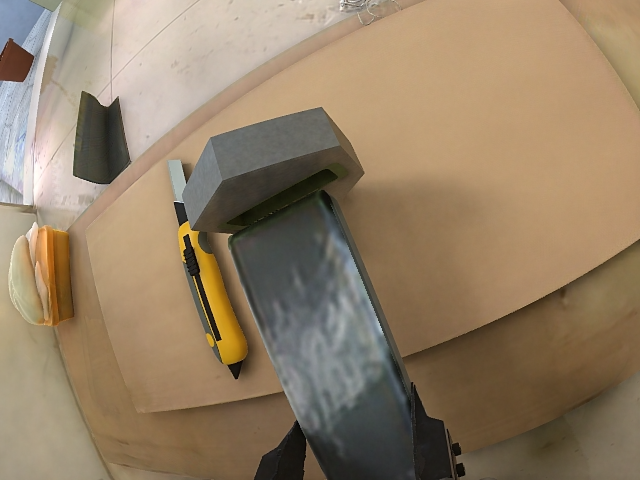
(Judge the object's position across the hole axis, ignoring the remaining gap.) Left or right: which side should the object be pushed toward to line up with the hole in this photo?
right
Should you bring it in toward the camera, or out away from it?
In toward the camera
